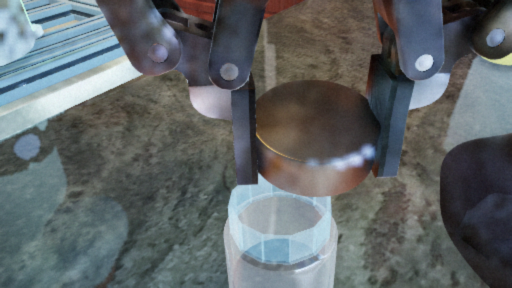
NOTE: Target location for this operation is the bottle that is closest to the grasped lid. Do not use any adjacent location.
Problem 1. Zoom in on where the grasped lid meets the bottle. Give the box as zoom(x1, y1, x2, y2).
zoom(200, 18, 470, 288)
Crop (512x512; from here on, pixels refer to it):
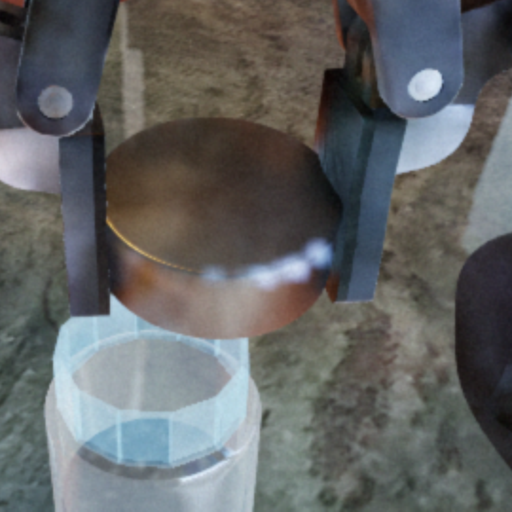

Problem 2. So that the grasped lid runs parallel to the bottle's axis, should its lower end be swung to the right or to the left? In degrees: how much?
2° right

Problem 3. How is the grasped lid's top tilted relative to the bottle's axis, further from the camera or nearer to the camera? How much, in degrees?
10° nearer

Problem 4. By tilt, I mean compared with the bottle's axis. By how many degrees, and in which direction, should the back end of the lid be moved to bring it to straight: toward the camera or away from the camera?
10°, away from the camera

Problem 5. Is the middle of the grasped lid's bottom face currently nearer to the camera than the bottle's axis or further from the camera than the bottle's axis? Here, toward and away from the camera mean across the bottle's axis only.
Further

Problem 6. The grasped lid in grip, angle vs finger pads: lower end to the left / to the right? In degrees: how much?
0°
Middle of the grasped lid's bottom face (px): (210, 251)
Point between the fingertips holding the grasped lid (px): (208, 288)
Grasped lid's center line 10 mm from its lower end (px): (215, 211)
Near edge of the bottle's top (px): (147, 418)
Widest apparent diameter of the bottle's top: 196 px
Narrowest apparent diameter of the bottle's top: 129 px
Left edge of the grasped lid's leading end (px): (95, 246)
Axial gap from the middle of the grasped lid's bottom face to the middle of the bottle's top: 15.8 mm
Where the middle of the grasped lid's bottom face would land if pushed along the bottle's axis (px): (208, 318)
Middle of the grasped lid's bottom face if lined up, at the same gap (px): (150, 278)
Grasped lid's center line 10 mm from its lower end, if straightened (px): (212, 205)
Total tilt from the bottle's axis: 11°
